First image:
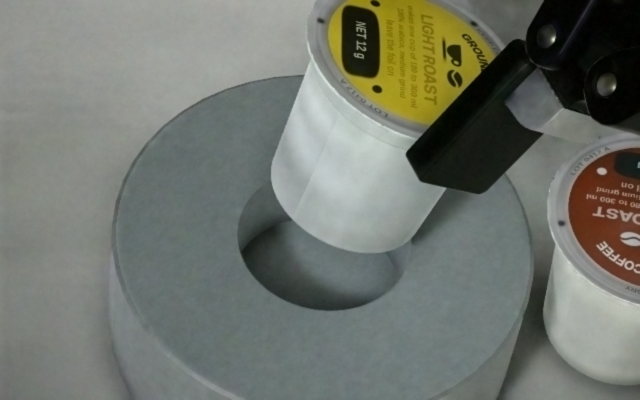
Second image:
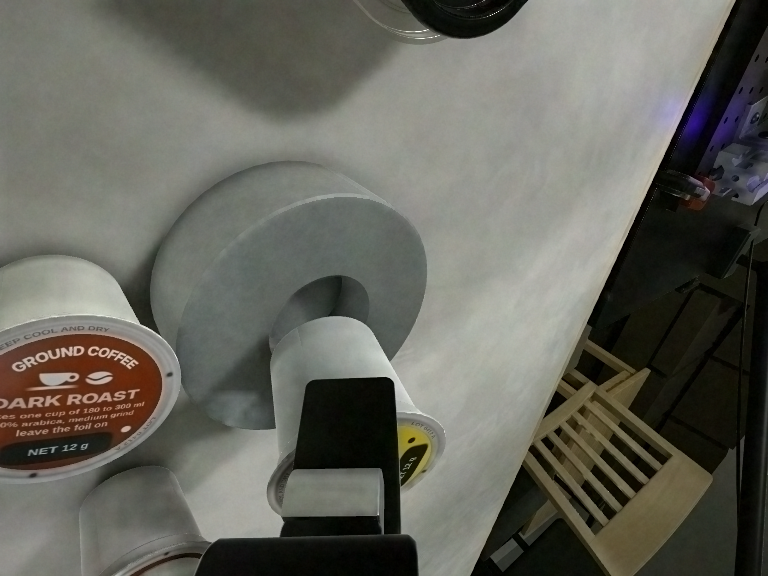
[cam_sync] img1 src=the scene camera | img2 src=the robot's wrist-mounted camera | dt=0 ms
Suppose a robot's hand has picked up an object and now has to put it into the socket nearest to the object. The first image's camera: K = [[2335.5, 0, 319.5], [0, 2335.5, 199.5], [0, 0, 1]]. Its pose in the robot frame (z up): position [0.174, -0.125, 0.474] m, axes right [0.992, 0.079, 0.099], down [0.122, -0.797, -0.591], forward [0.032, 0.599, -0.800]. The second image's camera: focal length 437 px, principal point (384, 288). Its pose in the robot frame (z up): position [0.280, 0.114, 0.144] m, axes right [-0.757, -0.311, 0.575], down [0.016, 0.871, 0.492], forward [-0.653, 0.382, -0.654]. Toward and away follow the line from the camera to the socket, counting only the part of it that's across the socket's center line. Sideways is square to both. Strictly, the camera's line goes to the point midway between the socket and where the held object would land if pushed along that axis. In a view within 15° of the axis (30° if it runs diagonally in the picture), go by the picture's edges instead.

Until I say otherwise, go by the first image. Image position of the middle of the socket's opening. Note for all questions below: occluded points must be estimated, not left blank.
(324, 237)
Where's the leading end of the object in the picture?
(345, 194)
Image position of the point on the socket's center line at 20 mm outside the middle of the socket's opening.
(333, 186)
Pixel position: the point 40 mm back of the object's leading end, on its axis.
(408, 73)
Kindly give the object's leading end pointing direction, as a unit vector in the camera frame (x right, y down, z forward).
[-0.34, 0.66, 0.67]
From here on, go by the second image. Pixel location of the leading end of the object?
(324, 355)
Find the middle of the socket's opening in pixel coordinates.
(322, 324)
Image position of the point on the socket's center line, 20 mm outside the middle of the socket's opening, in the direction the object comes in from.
(351, 357)
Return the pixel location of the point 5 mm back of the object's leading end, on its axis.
(327, 365)
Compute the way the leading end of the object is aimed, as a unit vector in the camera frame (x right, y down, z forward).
[-0.33, -0.61, 0.72]
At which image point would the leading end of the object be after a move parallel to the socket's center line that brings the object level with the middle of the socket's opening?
(310, 338)
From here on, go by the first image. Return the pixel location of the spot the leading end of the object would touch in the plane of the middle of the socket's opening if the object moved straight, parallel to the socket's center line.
(340, 219)
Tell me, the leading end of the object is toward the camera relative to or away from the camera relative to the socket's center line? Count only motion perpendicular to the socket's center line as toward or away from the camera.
away
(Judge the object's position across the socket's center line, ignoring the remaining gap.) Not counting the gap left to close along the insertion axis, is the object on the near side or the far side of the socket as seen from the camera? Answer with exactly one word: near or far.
far
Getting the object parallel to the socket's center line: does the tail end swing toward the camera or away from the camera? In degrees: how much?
toward, 10°
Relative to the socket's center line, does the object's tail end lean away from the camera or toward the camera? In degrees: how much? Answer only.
away, 10°
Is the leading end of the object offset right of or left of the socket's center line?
right
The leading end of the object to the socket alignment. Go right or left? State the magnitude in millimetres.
left, 2.9 mm
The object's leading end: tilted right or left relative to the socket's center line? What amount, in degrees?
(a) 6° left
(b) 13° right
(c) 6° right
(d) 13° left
d
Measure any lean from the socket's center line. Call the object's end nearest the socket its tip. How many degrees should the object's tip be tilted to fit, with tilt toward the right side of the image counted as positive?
13°
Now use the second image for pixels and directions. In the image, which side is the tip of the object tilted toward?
Right
